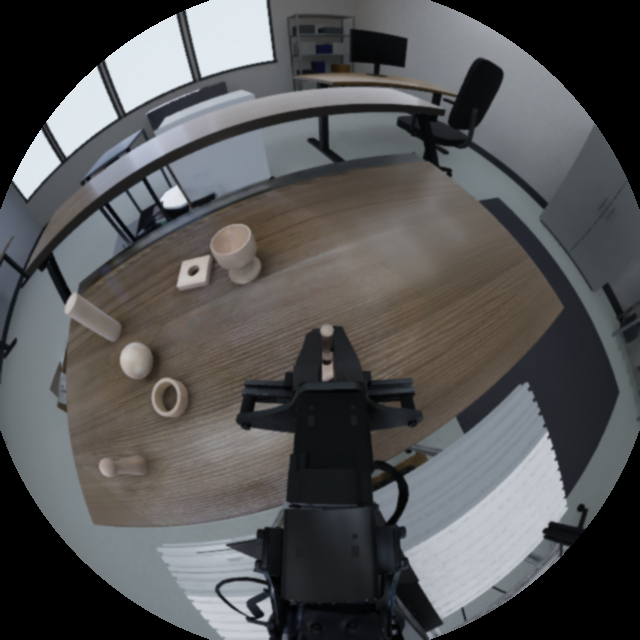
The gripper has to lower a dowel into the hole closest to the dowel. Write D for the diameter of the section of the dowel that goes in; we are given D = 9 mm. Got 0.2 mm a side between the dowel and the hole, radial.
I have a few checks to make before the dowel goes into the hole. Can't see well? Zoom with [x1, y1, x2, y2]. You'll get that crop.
[270, 310, 370, 410]
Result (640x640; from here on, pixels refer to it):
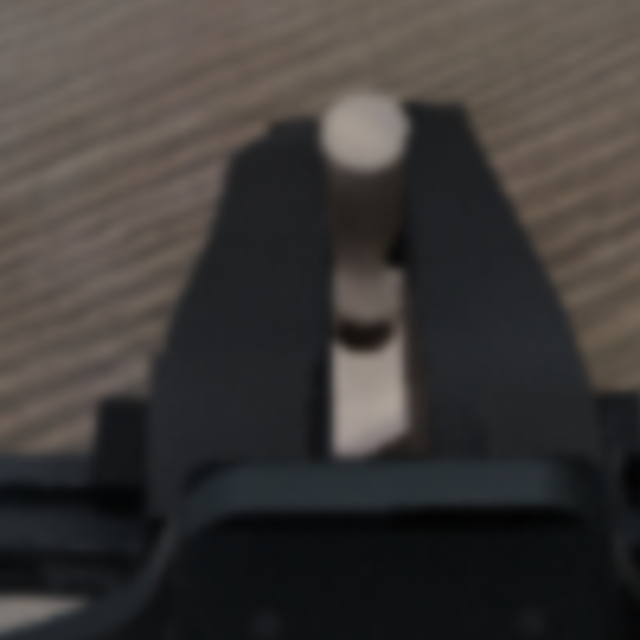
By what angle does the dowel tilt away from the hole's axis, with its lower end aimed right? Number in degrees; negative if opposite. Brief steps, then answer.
Lower end at (366, 291)
30 mm back along its center line: (364, 201)
If it were straight, that would be at (365, 216)
The difference has a component of 0.6 px left
At about 9.0 px/mm, that's 0.6 / 9.0 = 0.1 mm
Its top leans asin(0.1 / 30) = 0° that way
So: 0
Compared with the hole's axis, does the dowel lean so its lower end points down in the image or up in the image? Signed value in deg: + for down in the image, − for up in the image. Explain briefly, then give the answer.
Lower end at (366, 291)
30 mm back along its center line: (364, 201)
If it were straight, that would be at (365, 216)
The difference has a component of 15.1 px up in the image
At about 8.49 px/mm, that's 15.1 / 8.49 = 1.8 mm
Its top leans asin(1.8 / 30) = 3° that way, so its lower end points down in the image
So: 3
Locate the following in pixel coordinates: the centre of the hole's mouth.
(363, 318)
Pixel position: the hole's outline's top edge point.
(363, 283)
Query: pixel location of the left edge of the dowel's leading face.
(331, 291)
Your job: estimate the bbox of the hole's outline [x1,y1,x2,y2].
[328, 284, 399, 353]
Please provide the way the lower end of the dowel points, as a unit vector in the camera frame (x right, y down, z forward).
[0.04, 0.47, 0.88]
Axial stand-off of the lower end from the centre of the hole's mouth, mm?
Unclear when looking along the axis: about 8 to 30 mm. A side view would help.
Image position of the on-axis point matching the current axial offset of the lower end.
(363, 289)
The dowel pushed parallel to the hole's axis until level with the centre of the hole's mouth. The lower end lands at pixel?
(366, 320)
